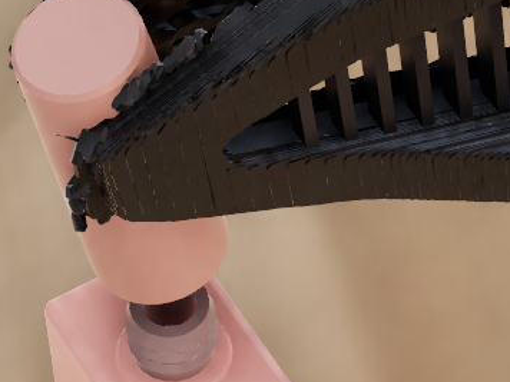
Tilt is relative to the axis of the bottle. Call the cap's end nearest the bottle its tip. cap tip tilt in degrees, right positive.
9
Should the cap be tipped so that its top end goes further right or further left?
right
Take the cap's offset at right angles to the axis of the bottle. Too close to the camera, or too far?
Too far.
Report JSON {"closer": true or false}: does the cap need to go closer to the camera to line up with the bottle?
{"closer": true}
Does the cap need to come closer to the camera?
Yes.
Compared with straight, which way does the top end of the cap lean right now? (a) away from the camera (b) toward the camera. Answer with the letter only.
b
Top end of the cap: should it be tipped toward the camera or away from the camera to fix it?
away
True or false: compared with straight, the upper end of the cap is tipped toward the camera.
True
